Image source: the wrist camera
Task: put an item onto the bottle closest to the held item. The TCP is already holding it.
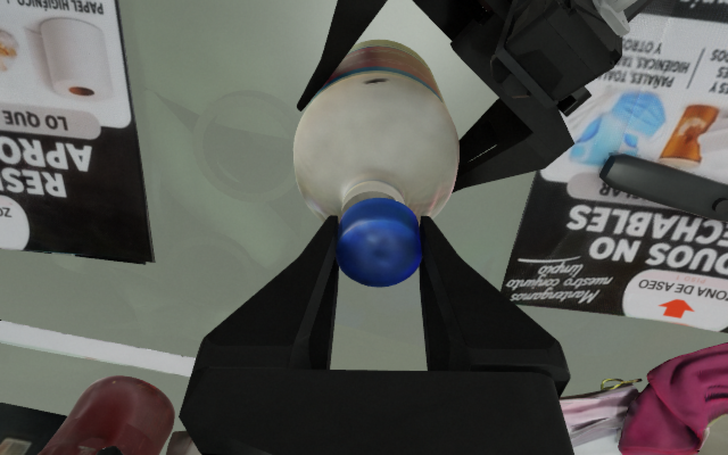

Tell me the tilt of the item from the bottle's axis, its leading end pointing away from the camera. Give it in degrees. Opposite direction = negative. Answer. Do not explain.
-9
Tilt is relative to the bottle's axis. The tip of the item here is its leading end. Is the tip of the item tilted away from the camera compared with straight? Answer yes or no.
no
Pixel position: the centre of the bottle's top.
[373, 221]
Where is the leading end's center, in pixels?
[378, 230]
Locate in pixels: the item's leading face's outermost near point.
[380, 197]
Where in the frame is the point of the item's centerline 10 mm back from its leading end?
[378, 249]
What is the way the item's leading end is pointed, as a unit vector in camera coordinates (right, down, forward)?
[0.03, -0.62, 0.78]
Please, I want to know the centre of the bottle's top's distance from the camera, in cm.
17.3 cm
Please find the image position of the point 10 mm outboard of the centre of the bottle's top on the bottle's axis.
[372, 235]
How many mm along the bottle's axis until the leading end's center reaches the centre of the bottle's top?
7.1 mm
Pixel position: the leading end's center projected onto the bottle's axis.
[372, 231]
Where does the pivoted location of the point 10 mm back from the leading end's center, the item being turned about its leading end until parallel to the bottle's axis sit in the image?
[378, 245]
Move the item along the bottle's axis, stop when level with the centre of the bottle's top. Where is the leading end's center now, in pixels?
[379, 221]
